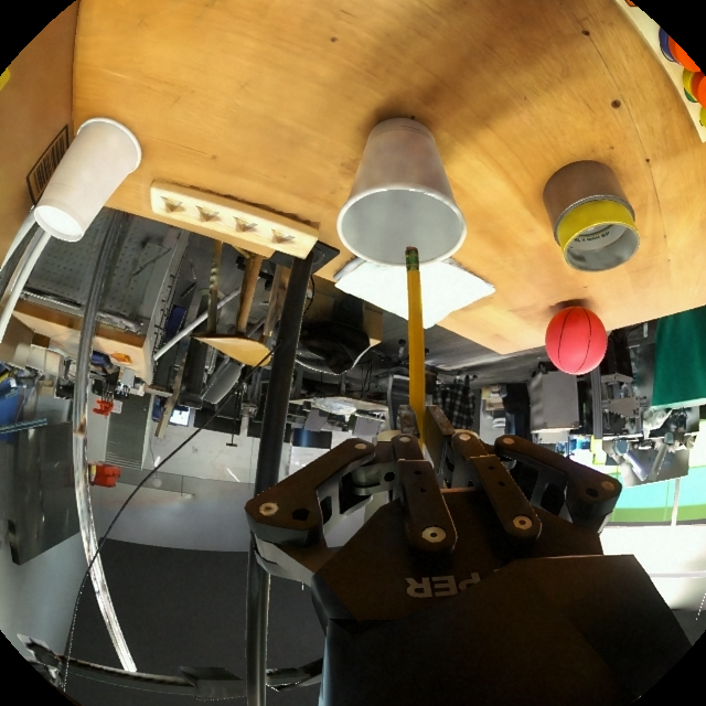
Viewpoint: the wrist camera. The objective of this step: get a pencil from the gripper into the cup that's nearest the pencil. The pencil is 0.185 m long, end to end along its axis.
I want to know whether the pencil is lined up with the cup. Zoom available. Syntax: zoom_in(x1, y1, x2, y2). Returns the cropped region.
zoom_in(260, 90, 510, 340)
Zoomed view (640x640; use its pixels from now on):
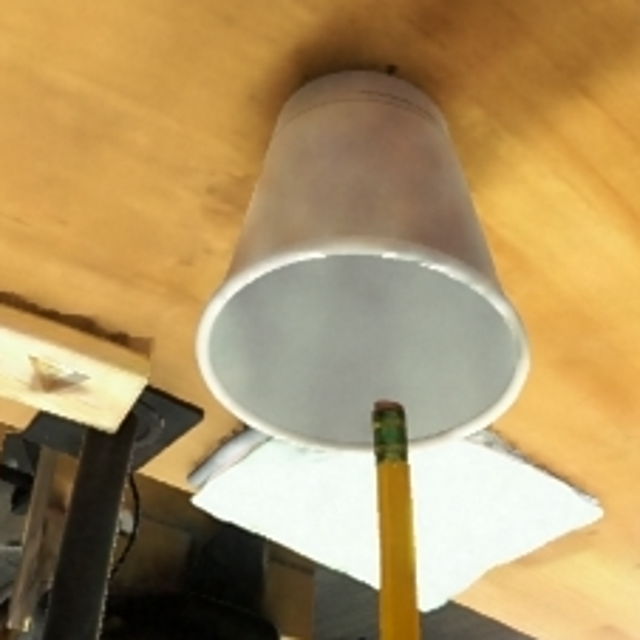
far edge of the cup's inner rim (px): (362, 451)
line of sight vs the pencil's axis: 59°
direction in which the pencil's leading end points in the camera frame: [0.02, -0.98, 0.20]
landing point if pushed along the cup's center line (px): (388, 358)
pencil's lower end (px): (387, 401)
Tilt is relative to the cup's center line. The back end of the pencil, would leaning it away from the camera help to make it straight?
No
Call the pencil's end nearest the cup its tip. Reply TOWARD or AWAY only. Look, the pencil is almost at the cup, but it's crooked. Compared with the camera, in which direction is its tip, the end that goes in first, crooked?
TOWARD
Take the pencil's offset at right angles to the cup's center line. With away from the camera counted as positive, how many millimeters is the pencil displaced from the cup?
-4 mm
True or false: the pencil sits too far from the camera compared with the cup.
False
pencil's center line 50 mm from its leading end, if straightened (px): (384, 583)
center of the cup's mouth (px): (362, 367)
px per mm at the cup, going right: 3.8
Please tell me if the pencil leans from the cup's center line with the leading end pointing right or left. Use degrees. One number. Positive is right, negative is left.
-4
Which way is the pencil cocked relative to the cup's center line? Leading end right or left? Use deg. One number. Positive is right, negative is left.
-4
